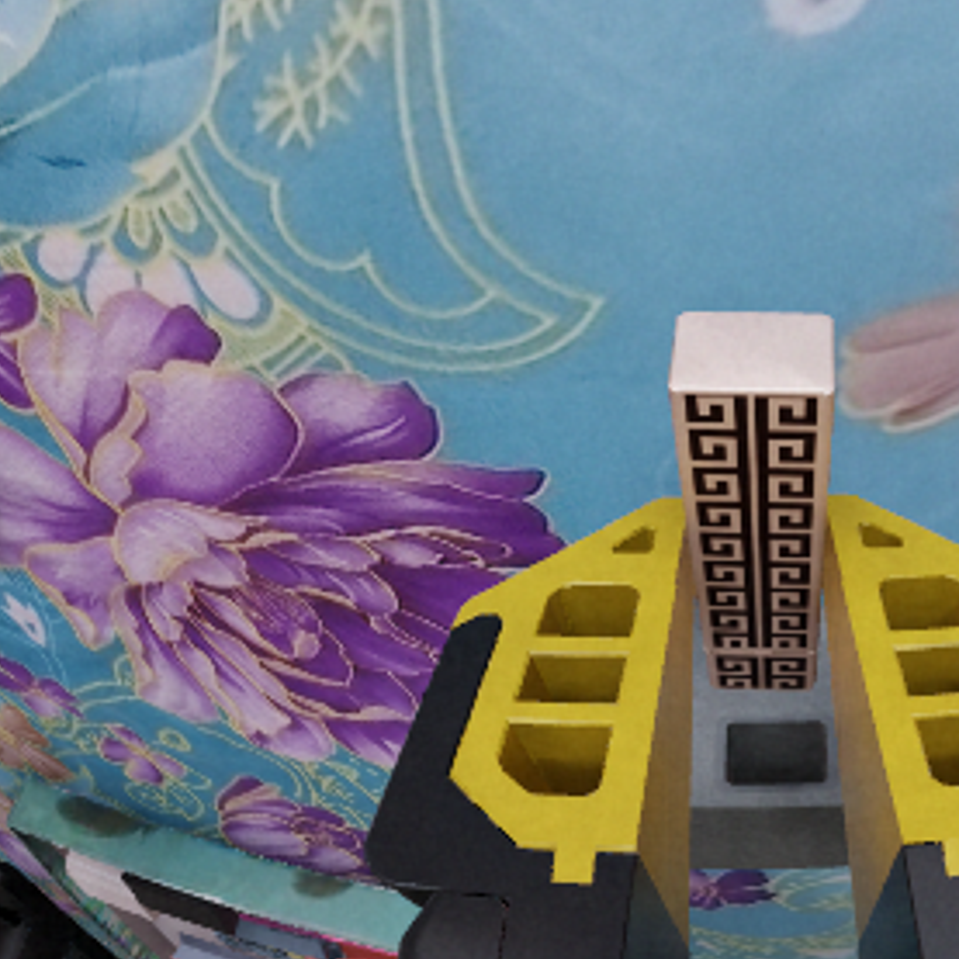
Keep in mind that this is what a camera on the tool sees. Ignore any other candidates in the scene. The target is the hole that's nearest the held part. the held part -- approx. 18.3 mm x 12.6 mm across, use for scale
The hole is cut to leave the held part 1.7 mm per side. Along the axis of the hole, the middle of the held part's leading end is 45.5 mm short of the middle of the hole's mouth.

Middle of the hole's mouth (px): x=776, y=752
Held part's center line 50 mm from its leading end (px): x=755, y=502
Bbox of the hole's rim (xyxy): [724, 720, 828, 784]
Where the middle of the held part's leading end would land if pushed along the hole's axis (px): x=769, y=781
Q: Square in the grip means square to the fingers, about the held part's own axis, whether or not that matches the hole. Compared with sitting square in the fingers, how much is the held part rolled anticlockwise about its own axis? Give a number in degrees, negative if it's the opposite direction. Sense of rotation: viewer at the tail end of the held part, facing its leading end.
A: -3
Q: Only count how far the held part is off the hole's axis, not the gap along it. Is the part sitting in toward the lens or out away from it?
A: in
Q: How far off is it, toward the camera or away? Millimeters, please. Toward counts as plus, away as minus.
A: +7 mm
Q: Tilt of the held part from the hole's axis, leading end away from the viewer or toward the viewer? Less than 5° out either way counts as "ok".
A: Away
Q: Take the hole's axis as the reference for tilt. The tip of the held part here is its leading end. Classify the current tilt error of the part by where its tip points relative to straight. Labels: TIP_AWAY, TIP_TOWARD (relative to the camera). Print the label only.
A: TIP_AWAY
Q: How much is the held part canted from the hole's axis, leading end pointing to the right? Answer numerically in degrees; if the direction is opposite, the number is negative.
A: 0
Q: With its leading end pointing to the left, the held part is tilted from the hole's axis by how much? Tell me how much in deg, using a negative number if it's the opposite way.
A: 0
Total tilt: 10°
